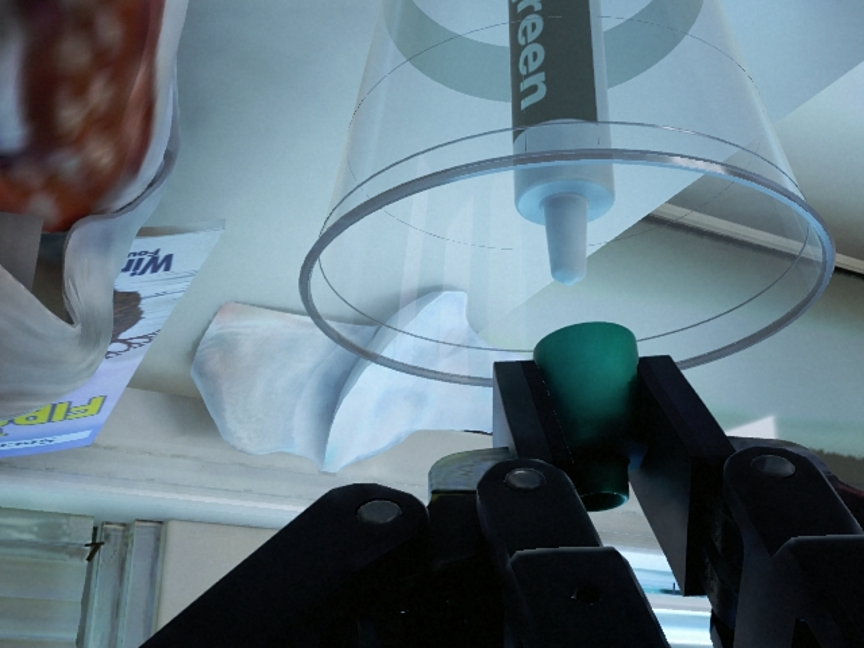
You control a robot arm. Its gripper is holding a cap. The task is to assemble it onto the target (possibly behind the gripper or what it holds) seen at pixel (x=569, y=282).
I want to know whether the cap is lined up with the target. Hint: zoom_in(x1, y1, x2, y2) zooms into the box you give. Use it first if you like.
zoom_in(470, 260, 790, 580)
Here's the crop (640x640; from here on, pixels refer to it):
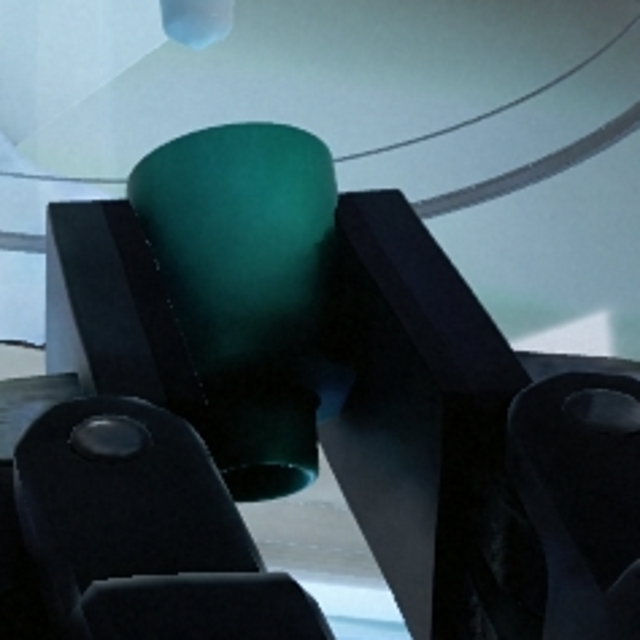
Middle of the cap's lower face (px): [226, 167]
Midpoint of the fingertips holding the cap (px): [219, 303]
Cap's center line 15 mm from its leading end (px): [241, 333]
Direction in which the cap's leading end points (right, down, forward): [-0.01, -0.88, 0.48]
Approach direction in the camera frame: [-0.01, -0.92, 0.40]
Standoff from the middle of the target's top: 11.7 mm
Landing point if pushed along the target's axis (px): [218, 42]

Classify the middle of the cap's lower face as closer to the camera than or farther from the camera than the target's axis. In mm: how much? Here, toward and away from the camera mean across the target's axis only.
0.0 mm

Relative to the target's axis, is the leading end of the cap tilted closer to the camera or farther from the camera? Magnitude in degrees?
5° farther

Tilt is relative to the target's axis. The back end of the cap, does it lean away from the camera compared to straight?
No
